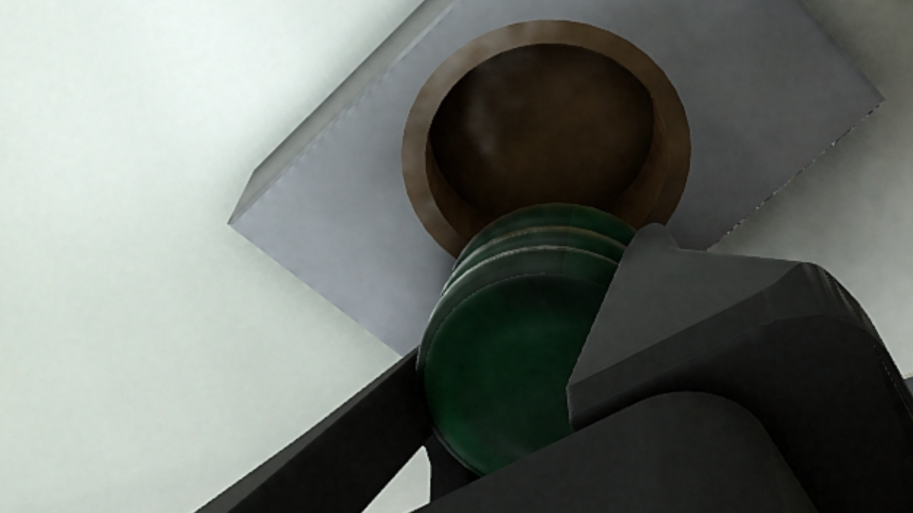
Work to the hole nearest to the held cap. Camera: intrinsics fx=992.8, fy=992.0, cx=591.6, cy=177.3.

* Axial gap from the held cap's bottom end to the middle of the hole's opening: 7.0 mm
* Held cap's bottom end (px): [561, 307]
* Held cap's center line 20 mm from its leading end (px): [550, 378]
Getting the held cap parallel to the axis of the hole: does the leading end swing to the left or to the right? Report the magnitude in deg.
Left, 8°
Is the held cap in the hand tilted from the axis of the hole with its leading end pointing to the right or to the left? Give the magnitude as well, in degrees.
Right, 8°
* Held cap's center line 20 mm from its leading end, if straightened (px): [573, 389]
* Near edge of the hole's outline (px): [530, 44]
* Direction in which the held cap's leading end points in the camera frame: [0.05, -0.34, 0.94]
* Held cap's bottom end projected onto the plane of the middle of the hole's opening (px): [558, 283]
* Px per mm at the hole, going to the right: 6.8
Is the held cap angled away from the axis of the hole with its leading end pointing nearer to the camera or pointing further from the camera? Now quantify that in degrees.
Further, 6°
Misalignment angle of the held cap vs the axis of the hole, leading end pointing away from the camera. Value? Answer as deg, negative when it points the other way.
+6
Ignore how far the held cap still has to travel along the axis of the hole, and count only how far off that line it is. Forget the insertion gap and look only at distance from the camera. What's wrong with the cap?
Too far from the camera.
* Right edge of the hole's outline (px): [668, 142]
